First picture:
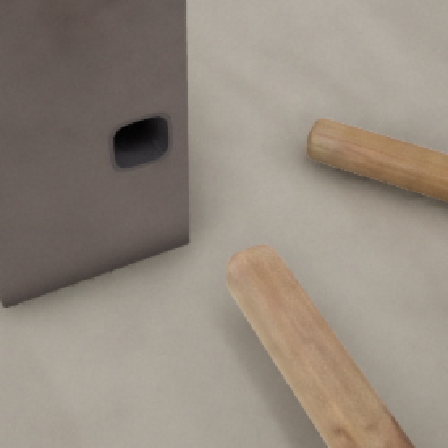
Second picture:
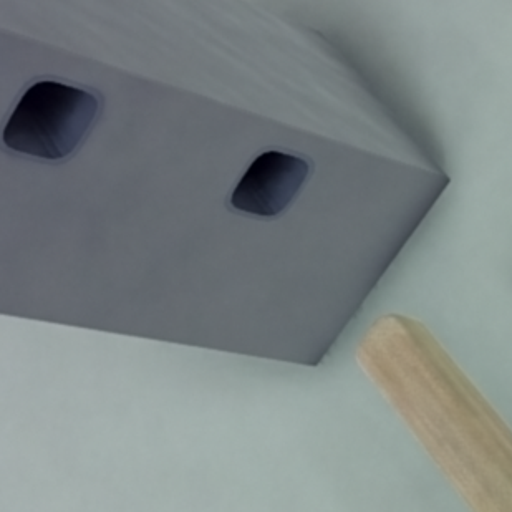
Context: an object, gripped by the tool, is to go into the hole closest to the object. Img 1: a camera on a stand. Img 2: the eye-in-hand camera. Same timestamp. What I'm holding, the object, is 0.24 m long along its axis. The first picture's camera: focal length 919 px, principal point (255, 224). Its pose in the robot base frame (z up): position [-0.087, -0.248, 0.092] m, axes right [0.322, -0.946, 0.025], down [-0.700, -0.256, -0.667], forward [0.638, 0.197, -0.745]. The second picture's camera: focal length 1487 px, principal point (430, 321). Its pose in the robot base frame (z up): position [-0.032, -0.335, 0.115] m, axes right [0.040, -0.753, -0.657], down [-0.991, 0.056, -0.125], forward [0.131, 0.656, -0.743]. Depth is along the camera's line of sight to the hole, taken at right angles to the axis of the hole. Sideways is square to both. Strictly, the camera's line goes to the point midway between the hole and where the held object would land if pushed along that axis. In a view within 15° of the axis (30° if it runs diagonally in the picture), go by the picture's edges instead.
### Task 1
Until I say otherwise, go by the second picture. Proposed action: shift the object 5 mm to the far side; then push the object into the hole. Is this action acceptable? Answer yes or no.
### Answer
Yes. It's already straight, so go ahead.
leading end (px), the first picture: (245, 260)
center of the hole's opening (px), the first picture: (141, 142)
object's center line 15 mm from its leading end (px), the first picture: (301, 342)
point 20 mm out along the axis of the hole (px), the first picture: (194, 227)
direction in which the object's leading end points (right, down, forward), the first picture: [-0.47, -0.67, 0.57]
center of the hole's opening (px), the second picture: (270, 184)
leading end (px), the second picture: (383, 333)
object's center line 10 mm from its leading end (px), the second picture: (431, 393)
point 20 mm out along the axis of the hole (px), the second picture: (347, 285)
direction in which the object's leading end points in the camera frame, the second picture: [-0.53, -0.64, 0.56]
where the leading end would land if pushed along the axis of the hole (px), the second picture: (253, 163)
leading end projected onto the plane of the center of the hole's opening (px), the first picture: (152, 118)
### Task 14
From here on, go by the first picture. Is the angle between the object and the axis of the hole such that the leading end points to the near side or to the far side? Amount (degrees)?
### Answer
0.9° to the near side
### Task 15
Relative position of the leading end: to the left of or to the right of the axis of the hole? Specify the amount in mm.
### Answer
3 mm right
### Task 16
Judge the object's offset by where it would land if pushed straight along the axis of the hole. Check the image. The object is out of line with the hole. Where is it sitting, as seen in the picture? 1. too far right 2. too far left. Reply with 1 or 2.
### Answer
1
